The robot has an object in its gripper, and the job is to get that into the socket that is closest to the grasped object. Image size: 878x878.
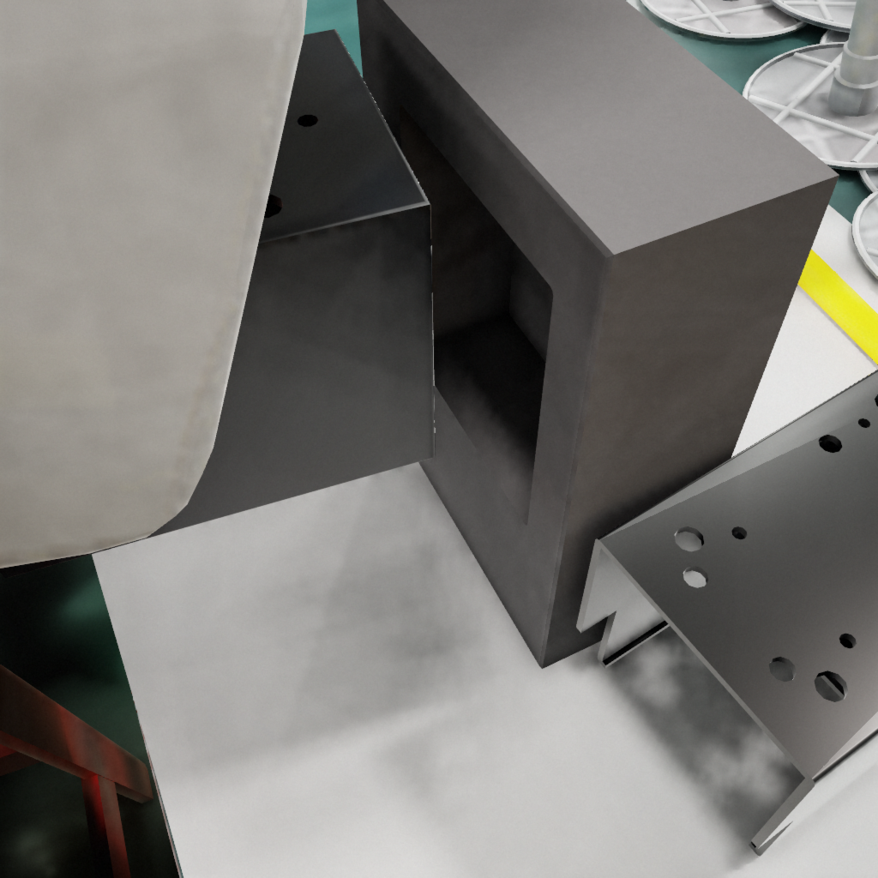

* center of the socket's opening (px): (466, 326)
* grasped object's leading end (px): (389, 253)
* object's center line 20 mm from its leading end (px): (302, 274)
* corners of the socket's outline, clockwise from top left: (399, 101), (553, 290), (527, 527), (411, 349)
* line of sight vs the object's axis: 79°
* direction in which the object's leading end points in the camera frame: [0.94, -0.26, 0.20]
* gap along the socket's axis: 11.9 mm
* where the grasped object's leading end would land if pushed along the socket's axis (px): (437, 237)
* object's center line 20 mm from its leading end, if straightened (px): (305, 281)

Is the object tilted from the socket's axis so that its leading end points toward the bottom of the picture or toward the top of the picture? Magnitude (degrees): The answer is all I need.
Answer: 5° down

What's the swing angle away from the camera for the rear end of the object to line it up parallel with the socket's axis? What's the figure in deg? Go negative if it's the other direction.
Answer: -5

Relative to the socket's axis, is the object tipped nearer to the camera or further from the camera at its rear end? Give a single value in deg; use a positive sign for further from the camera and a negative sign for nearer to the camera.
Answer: +5
